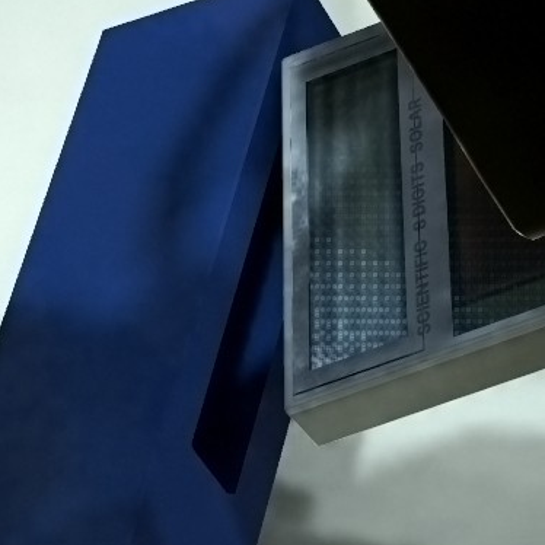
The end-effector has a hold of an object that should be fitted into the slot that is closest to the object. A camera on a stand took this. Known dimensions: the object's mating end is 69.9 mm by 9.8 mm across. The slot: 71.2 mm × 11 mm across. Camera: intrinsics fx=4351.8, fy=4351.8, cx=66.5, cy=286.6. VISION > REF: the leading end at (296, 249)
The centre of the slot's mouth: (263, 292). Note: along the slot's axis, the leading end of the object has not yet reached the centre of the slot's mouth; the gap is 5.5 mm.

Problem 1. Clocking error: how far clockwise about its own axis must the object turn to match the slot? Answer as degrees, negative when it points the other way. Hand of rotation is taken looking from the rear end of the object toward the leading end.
6
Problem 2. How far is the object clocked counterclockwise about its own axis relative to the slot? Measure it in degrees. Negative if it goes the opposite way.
6
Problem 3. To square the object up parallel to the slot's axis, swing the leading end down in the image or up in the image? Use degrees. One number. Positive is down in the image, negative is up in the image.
-4
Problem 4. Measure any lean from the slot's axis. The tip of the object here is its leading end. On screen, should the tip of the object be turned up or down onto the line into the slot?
up
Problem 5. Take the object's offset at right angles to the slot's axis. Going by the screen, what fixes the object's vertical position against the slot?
Bring it lower
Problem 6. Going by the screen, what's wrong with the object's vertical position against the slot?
It's high
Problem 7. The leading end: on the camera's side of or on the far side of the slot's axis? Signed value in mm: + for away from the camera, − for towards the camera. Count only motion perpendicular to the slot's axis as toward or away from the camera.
2.2
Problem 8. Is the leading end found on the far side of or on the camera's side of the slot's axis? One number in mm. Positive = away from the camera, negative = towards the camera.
2.2
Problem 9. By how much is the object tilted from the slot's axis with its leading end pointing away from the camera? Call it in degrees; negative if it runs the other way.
-9
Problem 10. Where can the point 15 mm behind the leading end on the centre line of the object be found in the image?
(397, 212)
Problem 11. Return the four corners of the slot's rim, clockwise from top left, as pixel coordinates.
(292, 96), (329, 154), (231, 504), (190, 445)
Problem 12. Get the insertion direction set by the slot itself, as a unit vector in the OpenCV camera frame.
[-0.84, 0.25, 0.48]
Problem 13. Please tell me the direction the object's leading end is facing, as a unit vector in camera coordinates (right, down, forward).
[-0.88, 0.33, 0.34]
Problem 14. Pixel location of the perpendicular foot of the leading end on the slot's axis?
(298, 282)
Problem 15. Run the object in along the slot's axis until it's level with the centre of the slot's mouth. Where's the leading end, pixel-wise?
(261, 259)
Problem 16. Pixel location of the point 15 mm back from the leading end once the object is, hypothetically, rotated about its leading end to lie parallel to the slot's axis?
(394, 221)
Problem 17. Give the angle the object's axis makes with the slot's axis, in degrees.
10
